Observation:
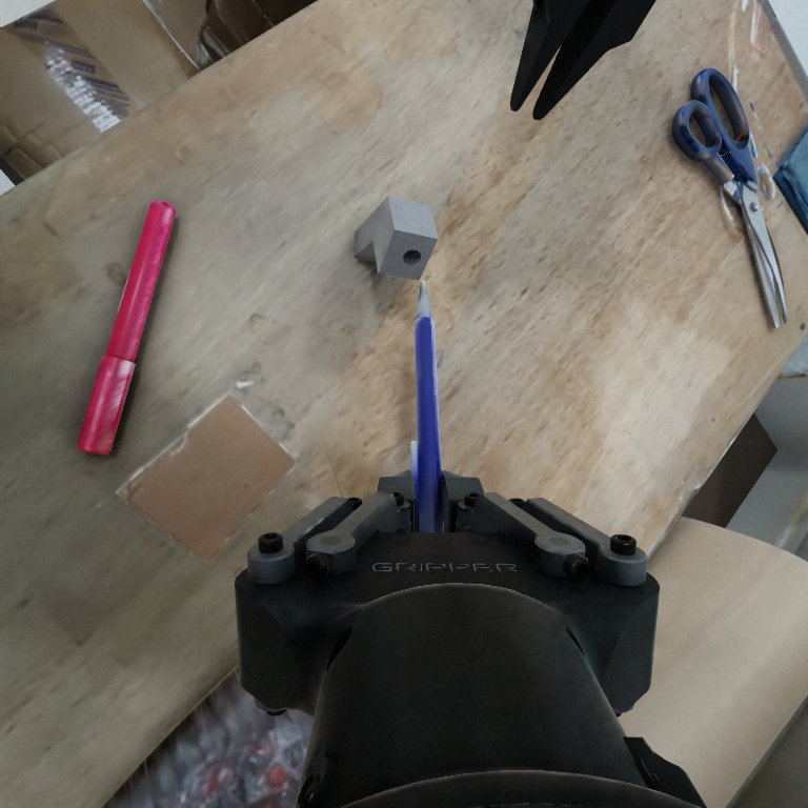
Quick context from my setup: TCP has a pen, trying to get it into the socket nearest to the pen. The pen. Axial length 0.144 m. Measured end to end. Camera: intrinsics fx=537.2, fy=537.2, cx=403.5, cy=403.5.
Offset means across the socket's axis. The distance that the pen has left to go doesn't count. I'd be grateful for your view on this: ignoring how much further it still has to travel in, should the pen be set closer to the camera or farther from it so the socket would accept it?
farther
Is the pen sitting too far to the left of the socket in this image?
No
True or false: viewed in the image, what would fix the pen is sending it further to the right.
False
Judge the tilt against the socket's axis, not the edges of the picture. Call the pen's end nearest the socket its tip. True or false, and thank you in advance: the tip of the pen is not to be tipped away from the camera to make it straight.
False
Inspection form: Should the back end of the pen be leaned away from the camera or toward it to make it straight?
The back end should be leaned 10° toward the camera.
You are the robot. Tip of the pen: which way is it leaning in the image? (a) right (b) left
a
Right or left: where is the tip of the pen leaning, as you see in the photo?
right
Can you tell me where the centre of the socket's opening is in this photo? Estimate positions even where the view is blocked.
(412, 257)
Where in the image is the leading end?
(422, 281)
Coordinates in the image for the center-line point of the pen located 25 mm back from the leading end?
(424, 324)
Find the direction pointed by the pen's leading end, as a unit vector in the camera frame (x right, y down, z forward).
[-0.01, -0.91, 0.42]
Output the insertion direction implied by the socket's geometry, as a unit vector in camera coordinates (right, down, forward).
[-0.13, -0.80, 0.58]
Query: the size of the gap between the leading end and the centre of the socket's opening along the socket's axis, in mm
25.3
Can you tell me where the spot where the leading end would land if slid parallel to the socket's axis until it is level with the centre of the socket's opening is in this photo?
(415, 248)
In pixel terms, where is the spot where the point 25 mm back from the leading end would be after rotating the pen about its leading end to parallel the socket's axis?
(431, 317)
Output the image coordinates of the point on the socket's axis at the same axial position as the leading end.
(419, 289)
